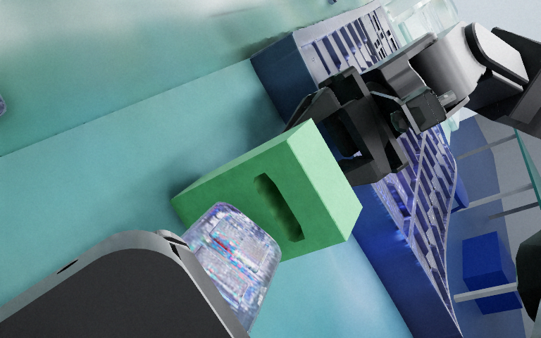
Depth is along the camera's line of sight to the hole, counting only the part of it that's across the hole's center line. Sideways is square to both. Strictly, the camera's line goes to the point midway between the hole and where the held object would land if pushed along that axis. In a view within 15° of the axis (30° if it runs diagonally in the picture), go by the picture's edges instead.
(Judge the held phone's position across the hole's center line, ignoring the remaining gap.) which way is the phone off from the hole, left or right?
left

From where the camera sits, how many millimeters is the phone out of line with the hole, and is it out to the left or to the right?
6 mm, to the left

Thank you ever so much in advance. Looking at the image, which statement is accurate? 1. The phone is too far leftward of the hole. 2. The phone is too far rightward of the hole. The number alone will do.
1

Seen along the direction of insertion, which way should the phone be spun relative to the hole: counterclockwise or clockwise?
It should be spun clockwise.

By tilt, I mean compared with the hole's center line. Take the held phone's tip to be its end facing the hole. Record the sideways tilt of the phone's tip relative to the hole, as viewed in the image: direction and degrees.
Left, 4.0°

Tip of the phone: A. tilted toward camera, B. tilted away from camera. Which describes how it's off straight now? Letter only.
B

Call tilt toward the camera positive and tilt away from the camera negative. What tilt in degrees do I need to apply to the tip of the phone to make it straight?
+10.9°

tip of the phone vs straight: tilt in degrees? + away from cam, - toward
+10.9°

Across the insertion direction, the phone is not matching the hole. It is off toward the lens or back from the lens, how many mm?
Back from the lens, 5 mm.
